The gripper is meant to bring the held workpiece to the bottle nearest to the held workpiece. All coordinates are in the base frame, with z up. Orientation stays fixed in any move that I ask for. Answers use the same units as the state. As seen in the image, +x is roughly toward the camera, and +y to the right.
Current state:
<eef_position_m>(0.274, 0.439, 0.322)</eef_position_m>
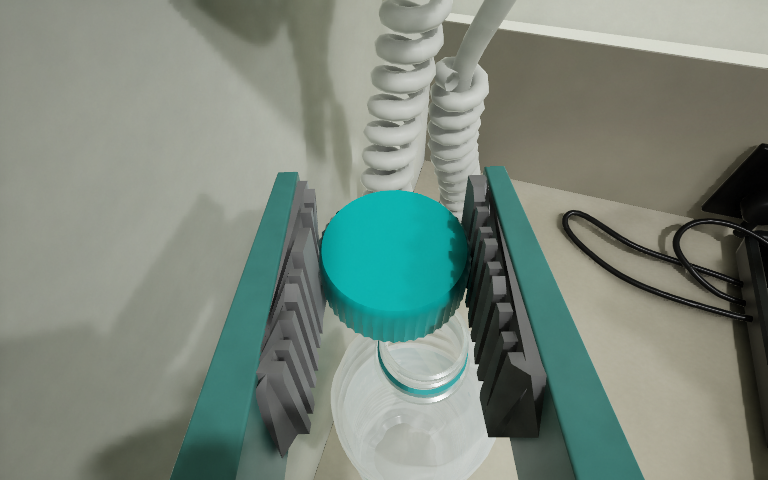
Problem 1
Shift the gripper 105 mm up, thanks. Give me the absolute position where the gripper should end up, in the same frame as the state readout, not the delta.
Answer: (0.274, 0.439, 0.427)
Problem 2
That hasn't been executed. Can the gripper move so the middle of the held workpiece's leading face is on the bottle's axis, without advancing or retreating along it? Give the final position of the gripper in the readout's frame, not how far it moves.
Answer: (0.271, 0.448, 0.322)
